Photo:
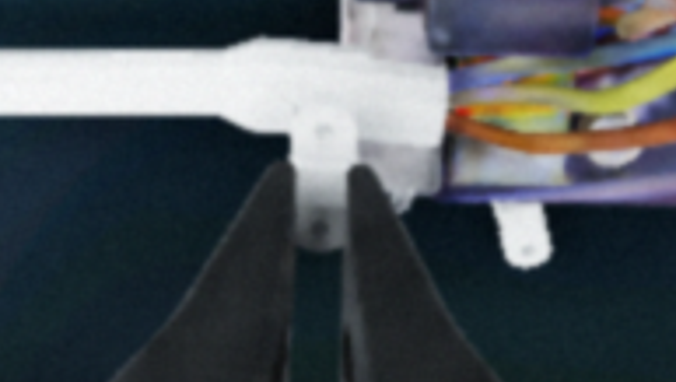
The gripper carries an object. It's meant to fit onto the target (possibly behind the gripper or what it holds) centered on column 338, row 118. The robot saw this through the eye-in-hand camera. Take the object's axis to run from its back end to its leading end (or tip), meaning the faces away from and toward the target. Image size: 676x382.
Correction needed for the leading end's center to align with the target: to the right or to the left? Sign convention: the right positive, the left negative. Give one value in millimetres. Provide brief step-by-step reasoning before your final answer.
Leading end at [322, 164], target at [338, 118]
Gap along the axis ≈ 4.5 mm
Pushed straight on, it lands at [323, 140]
Its miss has a component of 14.5 px to the left
Scale that way ≈ 7.76 px/mm
Offset = 14.5 / 7.76 = 1.9 mm
Answer: +1.9
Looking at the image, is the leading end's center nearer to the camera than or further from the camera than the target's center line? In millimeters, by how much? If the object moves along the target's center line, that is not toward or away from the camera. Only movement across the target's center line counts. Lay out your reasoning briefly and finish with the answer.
Leading end at [322, 164], target at [338, 118]
Gap along the axis ≈ 4.5 mm
Pushed straight on, it lands at [323, 140]
Its miss has a component of 22.5 px further from the camera
Scale that way ≈ 6.55 px/mm
Offset = 22.5 / 6.55 = 3.4 mm
Answer: further, 3.4 mm
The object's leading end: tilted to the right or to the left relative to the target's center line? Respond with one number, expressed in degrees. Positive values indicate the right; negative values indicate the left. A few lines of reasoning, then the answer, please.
Leading end at [322, 164]
10 mm back along its center line: [319, 222]
If it were straight, that would be at [320, 224]
The difference has a component of 0.6 px to the left
At about 8.88 px/mm, that's 0.6 / 8.88 = 0.1 mm
Its back end leans asin(0.1 / 10) = 1° that way, so its leading end points to the right
Answer: +1
